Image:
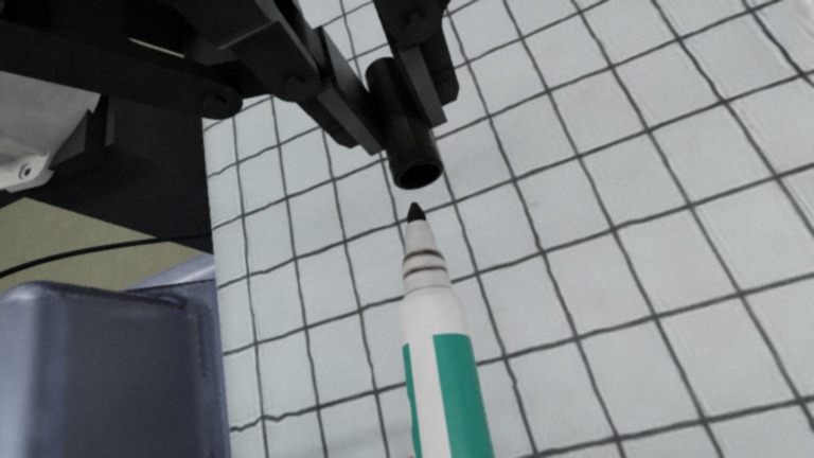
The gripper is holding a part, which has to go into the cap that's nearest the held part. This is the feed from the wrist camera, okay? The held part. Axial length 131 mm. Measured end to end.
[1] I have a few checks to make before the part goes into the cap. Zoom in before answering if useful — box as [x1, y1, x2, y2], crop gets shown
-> [310, 110, 500, 300]
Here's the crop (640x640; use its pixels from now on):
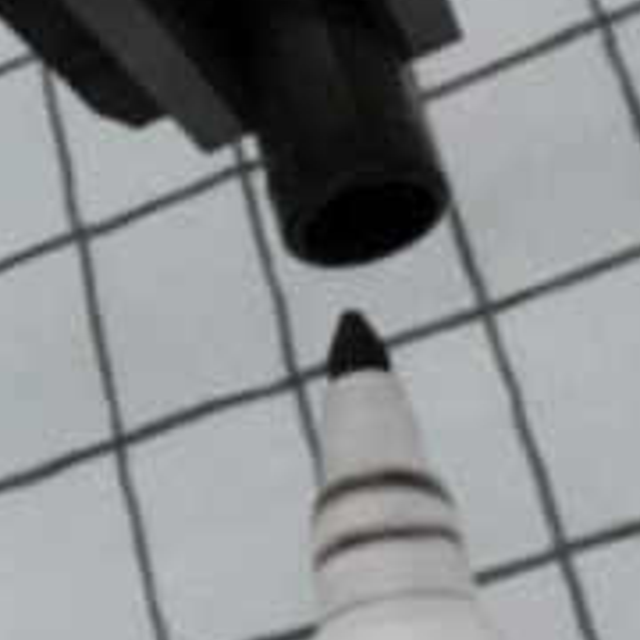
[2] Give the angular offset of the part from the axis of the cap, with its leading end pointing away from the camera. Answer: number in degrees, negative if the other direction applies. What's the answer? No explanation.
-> 10
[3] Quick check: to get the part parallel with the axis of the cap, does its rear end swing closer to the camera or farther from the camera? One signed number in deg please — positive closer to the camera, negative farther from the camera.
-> -10
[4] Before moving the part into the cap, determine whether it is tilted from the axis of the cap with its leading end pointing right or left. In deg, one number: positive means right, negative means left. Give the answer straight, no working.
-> 7
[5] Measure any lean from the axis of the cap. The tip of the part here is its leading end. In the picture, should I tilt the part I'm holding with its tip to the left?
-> Yes
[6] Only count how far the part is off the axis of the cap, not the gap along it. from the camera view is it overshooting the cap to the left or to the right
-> to the left
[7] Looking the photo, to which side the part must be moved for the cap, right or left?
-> Right
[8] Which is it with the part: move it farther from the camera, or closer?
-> Move it farther from the camera, 3.7 mm.
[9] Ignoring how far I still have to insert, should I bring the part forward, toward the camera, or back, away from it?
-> I should bring it back.
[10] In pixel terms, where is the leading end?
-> [350, 313]
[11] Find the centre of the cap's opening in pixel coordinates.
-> [368, 223]
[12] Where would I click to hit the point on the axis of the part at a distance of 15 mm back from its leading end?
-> [374, 466]
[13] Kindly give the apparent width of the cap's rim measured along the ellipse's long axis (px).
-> 141
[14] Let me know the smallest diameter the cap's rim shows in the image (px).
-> 70
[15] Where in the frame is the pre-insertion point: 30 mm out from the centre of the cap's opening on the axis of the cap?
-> [473, 528]
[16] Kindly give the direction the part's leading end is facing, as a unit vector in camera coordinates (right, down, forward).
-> [-0.12, -0.84, 0.53]
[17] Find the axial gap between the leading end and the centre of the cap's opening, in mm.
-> 9.8
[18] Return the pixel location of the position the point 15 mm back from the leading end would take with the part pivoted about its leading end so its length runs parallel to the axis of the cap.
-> [402, 472]
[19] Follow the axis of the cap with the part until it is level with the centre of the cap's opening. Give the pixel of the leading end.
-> [319, 217]
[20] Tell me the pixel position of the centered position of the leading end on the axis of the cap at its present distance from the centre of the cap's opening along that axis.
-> [400, 316]
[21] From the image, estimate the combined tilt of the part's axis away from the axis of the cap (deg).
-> 12
